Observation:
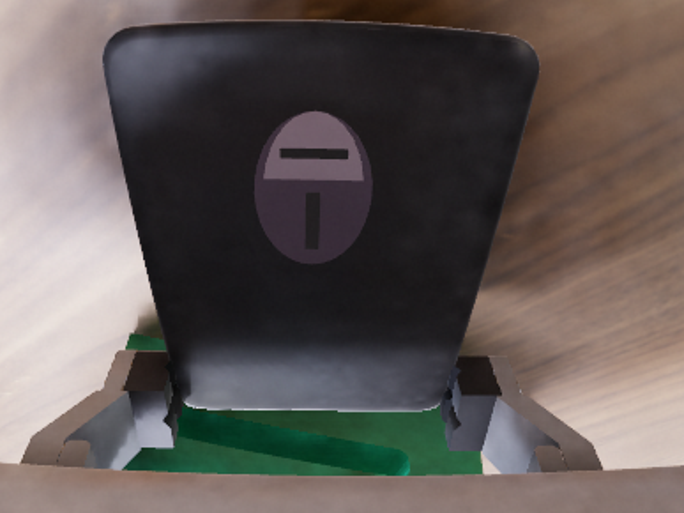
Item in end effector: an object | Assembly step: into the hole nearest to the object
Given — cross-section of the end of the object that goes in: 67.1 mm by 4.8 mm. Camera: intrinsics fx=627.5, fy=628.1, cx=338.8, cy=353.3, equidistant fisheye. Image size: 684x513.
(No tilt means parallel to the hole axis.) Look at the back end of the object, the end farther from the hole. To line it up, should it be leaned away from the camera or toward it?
Away

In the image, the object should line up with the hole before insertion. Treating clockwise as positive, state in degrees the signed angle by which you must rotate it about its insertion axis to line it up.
+2.9°

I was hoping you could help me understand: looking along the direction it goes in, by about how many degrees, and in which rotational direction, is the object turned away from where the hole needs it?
2.9° counterclockwise

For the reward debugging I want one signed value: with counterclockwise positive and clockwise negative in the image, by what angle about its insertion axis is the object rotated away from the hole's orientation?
2.9°

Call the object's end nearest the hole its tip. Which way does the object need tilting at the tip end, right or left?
Left

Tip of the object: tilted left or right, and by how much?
Right by 12.9°

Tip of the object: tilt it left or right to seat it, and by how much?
Left by 12.9°

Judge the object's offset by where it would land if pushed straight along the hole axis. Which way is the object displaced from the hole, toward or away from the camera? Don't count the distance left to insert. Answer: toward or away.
toward
